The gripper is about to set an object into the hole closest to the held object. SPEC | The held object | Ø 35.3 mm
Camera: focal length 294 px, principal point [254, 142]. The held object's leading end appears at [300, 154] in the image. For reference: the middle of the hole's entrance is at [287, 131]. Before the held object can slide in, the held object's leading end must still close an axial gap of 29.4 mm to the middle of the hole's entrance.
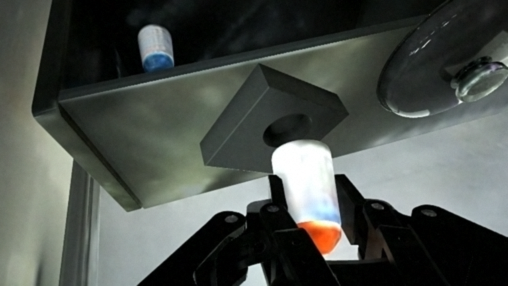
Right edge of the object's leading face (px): [329, 148]
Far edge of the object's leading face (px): [305, 167]
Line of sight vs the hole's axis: 56°
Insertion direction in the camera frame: [-0.27, -0.78, 0.56]
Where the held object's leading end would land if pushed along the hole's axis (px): [284, 119]
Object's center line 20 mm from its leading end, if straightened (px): [313, 183]

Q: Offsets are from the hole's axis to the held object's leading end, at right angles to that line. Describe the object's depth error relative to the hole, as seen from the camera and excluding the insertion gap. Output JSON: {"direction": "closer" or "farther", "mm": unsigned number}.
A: {"direction": "closer", "mm": 15.1}

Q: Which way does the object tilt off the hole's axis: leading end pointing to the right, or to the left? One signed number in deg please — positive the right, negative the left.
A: +13

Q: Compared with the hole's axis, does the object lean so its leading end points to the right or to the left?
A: Right
